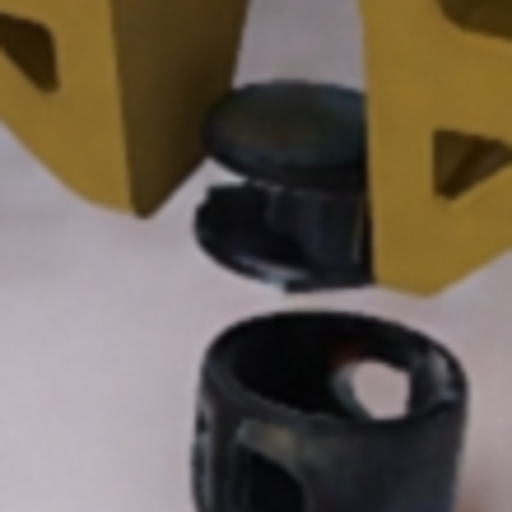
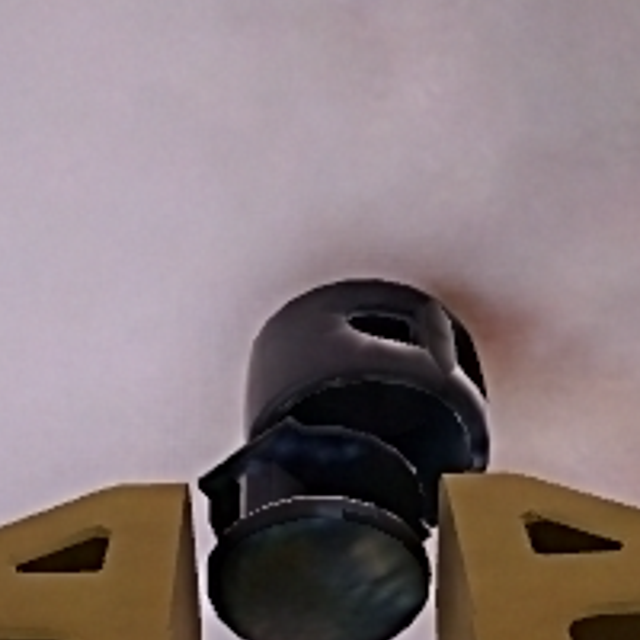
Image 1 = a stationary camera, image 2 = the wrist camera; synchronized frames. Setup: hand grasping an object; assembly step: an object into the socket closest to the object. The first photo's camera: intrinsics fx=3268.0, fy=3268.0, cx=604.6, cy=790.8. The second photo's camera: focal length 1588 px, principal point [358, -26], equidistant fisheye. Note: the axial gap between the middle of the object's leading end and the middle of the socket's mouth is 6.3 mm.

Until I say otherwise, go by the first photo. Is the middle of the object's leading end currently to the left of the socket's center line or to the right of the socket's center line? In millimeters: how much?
2.7 mm left

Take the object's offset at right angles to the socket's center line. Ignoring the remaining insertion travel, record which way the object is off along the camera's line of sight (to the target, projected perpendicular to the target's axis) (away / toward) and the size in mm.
Away, 3.2 mm
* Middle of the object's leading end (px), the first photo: [302, 242]
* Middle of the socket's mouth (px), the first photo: [336, 365]
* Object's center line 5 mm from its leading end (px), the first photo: [309, 165]
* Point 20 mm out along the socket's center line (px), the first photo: [366, 50]
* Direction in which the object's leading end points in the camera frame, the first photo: [-0.13, 0.81, 0.57]
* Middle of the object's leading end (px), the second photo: [315, 502]
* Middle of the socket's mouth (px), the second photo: [368, 462]
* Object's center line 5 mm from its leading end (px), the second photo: [317, 560]
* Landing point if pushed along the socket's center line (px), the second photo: [314, 436]
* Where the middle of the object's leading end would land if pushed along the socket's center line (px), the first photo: [294, 337]
